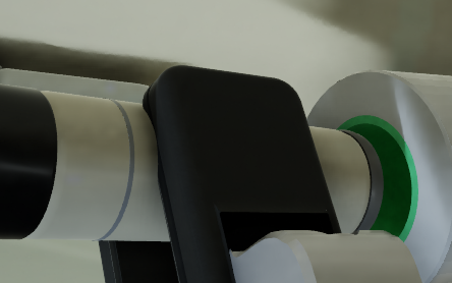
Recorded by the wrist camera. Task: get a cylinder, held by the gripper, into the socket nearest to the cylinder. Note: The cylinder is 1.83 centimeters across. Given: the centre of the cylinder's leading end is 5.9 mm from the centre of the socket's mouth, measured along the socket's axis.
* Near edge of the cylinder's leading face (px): (385, 185)
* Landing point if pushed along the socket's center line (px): (372, 186)
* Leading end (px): (345, 187)
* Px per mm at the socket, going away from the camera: 4.1
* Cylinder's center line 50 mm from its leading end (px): (36, 164)
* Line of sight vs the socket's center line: 47°
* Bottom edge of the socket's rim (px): (367, 254)
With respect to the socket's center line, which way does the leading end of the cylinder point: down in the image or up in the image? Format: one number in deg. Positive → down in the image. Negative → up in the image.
5
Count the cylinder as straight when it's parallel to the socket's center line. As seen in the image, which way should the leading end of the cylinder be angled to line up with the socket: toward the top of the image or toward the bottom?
top
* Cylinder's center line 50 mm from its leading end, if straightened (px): (36, 202)
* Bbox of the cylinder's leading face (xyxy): [310, 130, 385, 245]
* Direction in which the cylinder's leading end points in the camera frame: [0.76, 0.10, 0.65]
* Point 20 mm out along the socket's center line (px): (267, 193)
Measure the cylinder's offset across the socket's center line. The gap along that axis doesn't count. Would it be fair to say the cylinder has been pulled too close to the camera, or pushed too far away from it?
pulled
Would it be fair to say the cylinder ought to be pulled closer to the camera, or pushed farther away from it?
pushed
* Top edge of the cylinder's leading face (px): (346, 130)
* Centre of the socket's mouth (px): (364, 188)
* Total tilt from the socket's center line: 5°
